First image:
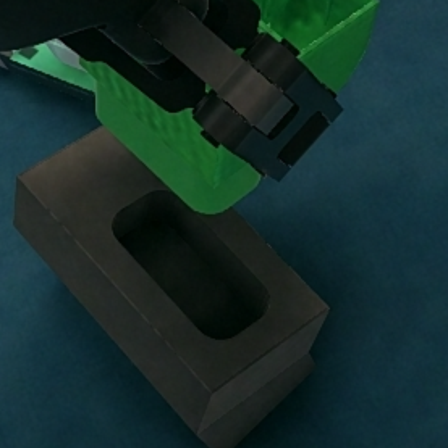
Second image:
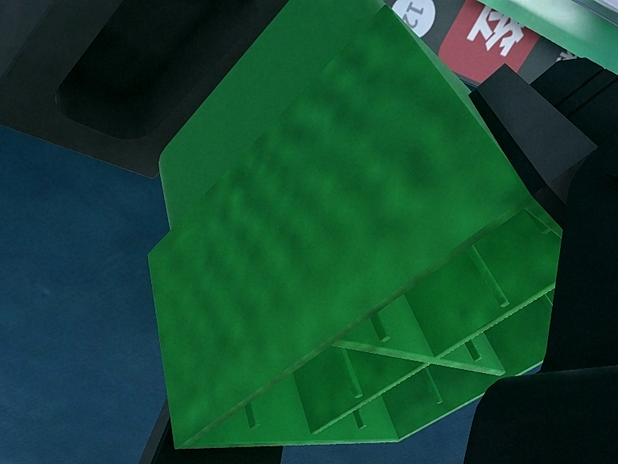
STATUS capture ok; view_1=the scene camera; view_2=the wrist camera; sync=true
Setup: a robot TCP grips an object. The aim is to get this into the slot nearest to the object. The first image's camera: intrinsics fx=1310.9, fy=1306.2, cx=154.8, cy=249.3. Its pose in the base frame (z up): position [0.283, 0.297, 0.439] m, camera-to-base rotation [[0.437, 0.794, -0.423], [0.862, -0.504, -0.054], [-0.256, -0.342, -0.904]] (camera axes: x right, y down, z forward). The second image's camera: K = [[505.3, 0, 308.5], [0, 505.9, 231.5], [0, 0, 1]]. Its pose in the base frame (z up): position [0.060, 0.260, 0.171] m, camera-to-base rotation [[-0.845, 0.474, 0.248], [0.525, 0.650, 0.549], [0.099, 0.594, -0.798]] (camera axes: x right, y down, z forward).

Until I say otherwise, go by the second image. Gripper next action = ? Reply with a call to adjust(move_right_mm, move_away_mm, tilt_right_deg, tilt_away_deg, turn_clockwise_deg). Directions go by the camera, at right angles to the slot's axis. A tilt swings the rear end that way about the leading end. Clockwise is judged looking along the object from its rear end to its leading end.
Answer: adjust(-23.2, 8.2, 0, 5, 2)
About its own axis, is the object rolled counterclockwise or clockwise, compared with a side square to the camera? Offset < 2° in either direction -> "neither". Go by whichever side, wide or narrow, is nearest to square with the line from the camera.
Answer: counterclockwise
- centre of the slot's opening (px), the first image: (190, 262)
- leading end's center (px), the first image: (176, 141)
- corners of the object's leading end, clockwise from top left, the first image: (84, 107), (148, 64), (271, 176), (207, 224)
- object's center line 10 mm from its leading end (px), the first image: (178, 122)
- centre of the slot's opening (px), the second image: (156, 55)
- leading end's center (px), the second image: (276, 106)
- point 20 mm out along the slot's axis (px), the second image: (169, 108)
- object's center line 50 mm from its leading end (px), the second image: (359, 304)
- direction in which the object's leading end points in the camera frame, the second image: [-0.29, -0.76, 0.58]
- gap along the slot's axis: 37.1 mm
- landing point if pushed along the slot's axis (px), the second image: (235, 4)
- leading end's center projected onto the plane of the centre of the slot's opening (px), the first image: (162, 204)
